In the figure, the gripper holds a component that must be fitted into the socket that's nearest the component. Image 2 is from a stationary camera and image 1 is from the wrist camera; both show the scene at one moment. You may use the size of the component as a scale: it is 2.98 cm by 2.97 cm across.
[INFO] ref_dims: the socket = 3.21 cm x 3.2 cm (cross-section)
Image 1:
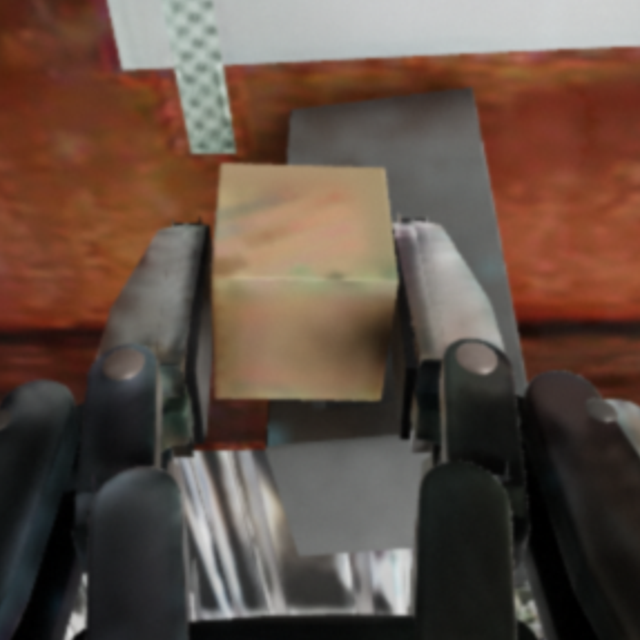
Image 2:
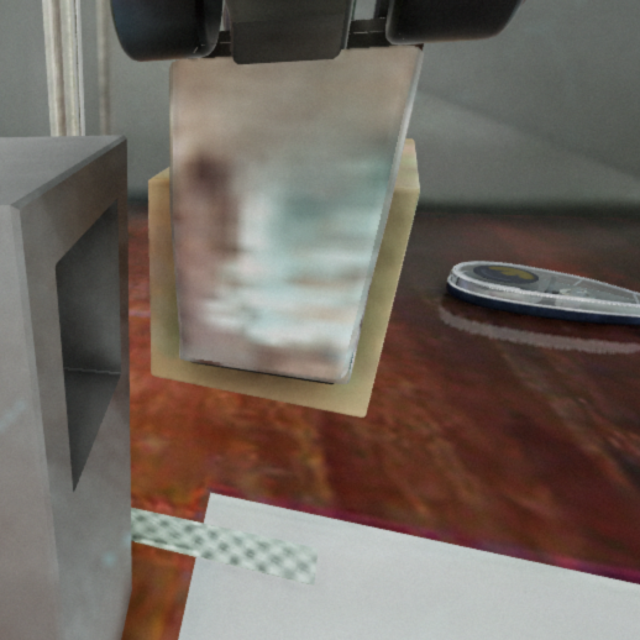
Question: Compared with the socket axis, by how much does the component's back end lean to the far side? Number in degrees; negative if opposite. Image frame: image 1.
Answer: -2
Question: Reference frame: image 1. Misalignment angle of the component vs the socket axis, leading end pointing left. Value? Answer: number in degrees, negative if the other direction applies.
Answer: +12
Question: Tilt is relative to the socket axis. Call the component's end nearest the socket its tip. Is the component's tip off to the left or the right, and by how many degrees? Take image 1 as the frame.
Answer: The left, 12°
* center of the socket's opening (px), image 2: (97, 334)
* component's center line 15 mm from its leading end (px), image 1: (300, 281)
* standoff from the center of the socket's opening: 10.1 mm
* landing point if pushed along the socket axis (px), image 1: (306, 373)
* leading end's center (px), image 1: (297, 338)
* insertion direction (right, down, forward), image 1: [0.16, 0.75, 0.65]
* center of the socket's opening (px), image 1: (392, 338)
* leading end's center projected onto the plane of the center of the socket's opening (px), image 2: (120, 250)
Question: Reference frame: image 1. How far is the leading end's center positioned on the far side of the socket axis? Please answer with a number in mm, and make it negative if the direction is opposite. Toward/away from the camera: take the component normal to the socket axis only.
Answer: -4.5
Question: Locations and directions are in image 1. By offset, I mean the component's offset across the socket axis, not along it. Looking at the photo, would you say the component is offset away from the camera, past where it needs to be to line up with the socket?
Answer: No
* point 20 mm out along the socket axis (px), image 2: (240, 345)
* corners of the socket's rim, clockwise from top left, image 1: (315, 290), (466, 275), (482, 394), (311, 409)
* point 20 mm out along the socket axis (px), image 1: (381, 265)
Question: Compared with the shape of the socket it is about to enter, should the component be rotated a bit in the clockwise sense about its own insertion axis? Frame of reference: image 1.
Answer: Yes
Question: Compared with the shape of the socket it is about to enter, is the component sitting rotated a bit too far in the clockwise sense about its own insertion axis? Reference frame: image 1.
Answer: No
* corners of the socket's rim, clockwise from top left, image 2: (117, 197), (121, 374), (73, 494), (54, 264)
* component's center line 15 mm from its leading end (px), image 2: (278, 261)
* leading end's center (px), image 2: (181, 252)
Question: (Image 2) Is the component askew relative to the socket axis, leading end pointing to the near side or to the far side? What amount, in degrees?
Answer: 11° to the far side
